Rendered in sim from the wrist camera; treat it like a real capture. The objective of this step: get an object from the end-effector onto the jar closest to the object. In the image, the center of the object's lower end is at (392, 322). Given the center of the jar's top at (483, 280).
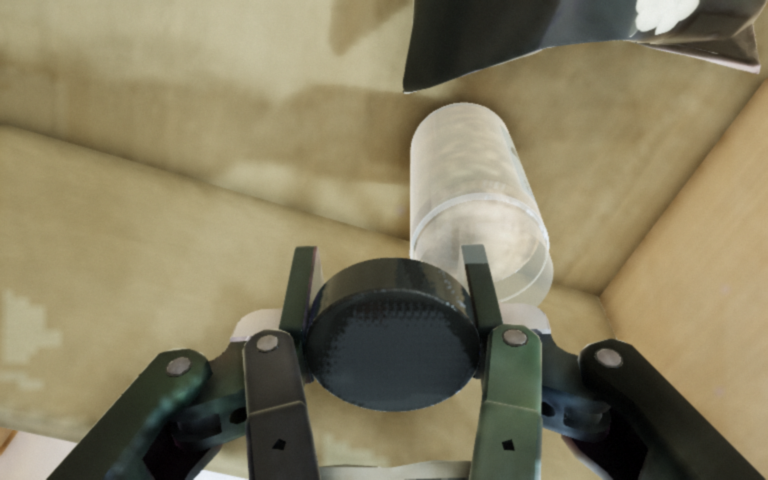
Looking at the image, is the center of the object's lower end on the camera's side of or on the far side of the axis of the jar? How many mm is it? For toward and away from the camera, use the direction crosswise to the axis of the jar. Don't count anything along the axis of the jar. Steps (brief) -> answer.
Leading end at (392, 322), jar at (483, 280)
Gap along the axis ≈ 13.8 mm
Pushed straight on, it lands at (393, 289)
Its miss has a component of 2.1 px away from the camera
Scale that way ≈ 2.63 px/mm
Offset = 2.1 / 2.63 = 0.8 mm
=> far side, 0.8 mm
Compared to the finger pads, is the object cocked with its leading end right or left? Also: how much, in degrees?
right, 2°
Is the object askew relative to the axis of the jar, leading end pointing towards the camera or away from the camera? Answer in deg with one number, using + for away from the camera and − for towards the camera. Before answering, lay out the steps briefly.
If it were straight, the object would be seen about 45° from end-on
It's seen about 44° from end-on
Its back end leans 45 - 44 = 1° towards the camera, so its leading end points away from the camera
=> +1
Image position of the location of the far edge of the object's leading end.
(401, 377)
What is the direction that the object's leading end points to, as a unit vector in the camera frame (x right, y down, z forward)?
[0.02, -0.57, 0.82]
